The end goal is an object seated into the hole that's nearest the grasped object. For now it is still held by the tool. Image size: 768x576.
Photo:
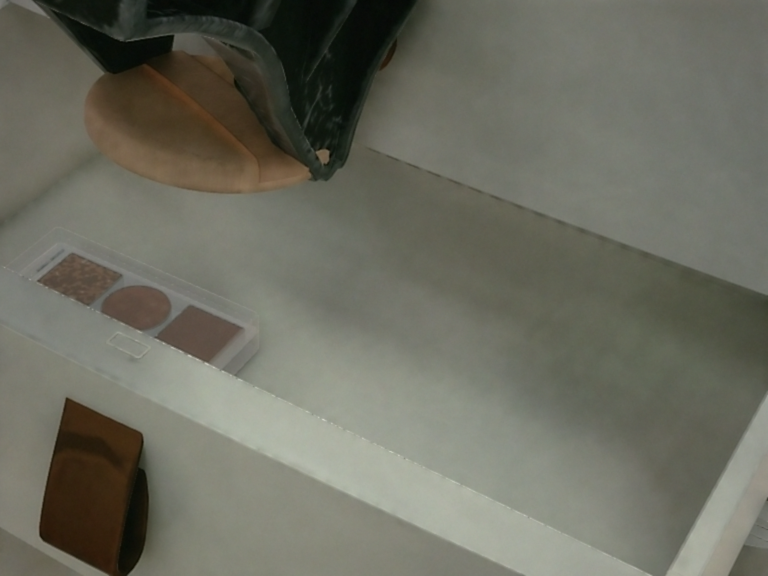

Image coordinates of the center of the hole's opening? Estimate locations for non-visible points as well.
(261, 229)
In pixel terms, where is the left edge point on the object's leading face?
(84, 124)
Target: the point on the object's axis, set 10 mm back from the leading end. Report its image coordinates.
(213, 98)
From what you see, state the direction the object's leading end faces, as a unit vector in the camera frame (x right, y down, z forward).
[-0.17, 0.83, 0.52]
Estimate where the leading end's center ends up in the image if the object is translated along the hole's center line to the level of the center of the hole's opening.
(210, 178)
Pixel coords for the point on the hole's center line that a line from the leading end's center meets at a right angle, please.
(261, 187)
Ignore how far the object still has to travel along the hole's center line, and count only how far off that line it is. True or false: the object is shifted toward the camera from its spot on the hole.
False
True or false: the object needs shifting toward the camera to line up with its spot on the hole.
True
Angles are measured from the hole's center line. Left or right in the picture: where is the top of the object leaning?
Right
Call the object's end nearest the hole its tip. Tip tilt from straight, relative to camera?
8° toward the camera.
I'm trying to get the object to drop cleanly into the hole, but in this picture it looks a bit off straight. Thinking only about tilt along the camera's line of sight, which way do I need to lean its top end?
Toward the camera
